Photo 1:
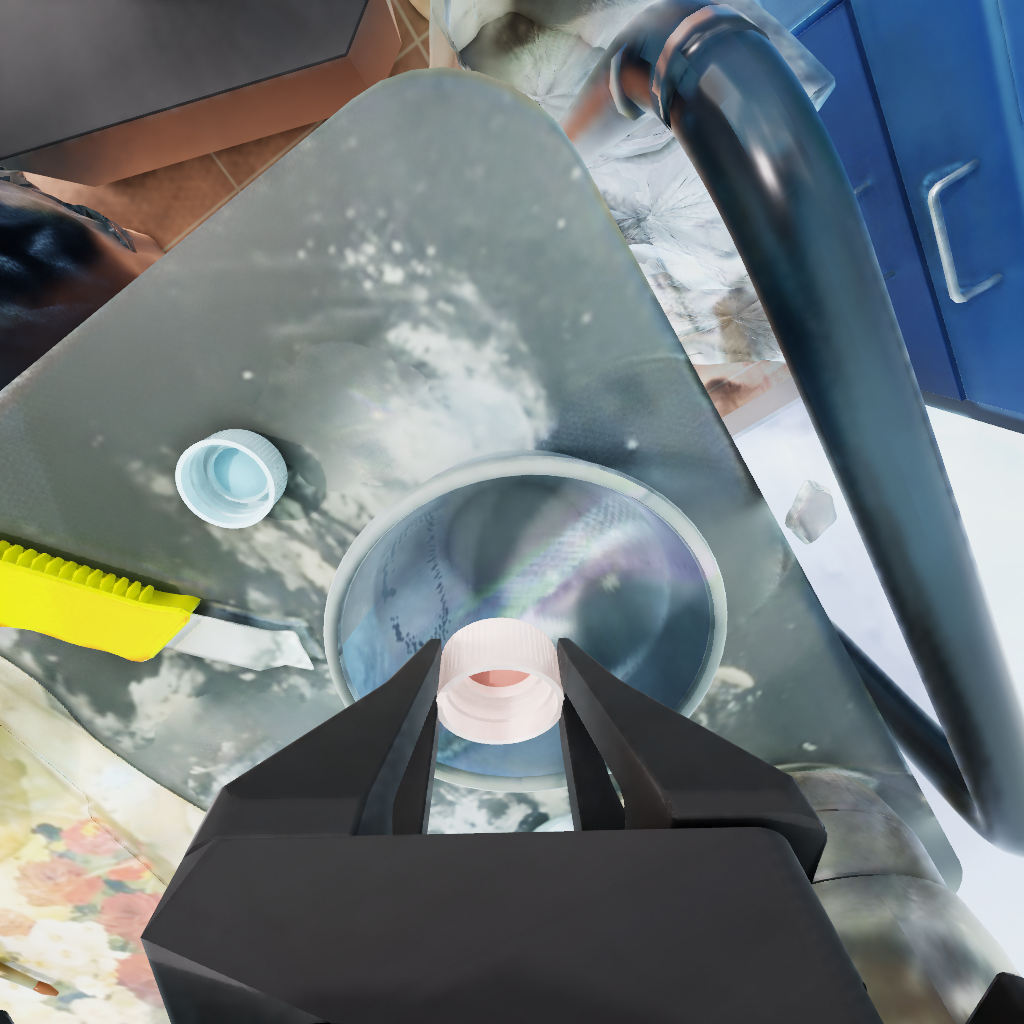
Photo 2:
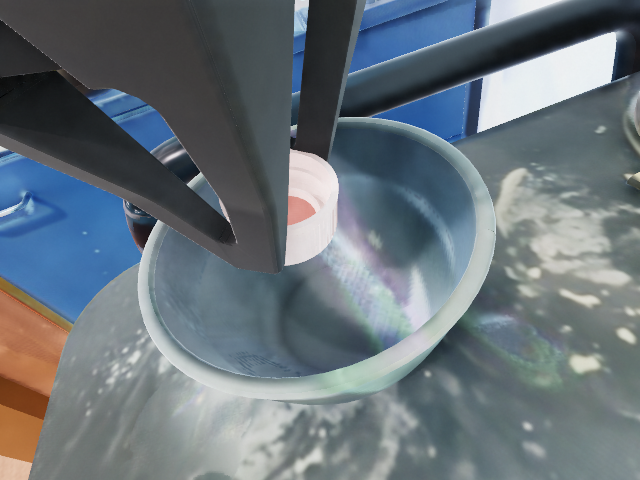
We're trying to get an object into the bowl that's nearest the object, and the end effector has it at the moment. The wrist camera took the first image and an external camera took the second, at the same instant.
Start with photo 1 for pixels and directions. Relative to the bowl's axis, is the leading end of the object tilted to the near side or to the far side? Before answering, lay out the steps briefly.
If it were straight, the object would be seen about 39° from end-on
It's seen about 50° from end-on
Its rear end leans 50 - 39 = 11° to the far side, so its leading end points to the near side
Answer: Near side
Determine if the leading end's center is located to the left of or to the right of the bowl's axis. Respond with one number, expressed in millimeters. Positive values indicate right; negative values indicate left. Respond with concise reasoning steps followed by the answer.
Leading end at (499, 655), bowl at (528, 652)
Gap along the axis ≈ 2.9 mm
Pushed straight in, it lands at (498, 648)
Its miss has a component of 29.6 px left
Scale that way ≈ 3.66 px/mm
Offset = 29.6 / 3.66 = 8.1 mm
Answer: -8.1
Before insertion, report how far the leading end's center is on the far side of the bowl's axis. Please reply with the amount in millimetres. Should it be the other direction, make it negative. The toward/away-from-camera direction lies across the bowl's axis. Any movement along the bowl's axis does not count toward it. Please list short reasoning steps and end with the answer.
Photo 1: leading end at (499, 655), bowl at (528, 652)
Photo 2: leading end at (285, 225), bowl at (302, 213)
Let g be the gap along the axis, d the offset away from photo 1's camera, and s the offset to the right in photo 1
s ≈ -8.1 mm
In photo 1 it looks -0.1 mm out along the axis: 0.62 g + 0.78 d + 0.03 s = -0.1
In photo 2 it looks -1.8 mm out along the axis: 0.75 g - 0.33 d + 0.58 s = -1.8
Solving: g = 2.9 mm, d = -2.1 mm
Answer: -2.1
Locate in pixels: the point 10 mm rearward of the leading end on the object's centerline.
(499, 686)
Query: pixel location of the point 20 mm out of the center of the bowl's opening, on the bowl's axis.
(534, 705)
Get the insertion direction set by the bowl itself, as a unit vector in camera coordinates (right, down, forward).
[-0.05, -0.40, 0.91]
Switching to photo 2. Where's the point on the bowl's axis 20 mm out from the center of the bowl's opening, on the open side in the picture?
(283, 162)
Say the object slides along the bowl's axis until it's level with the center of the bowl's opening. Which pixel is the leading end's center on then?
(288, 232)
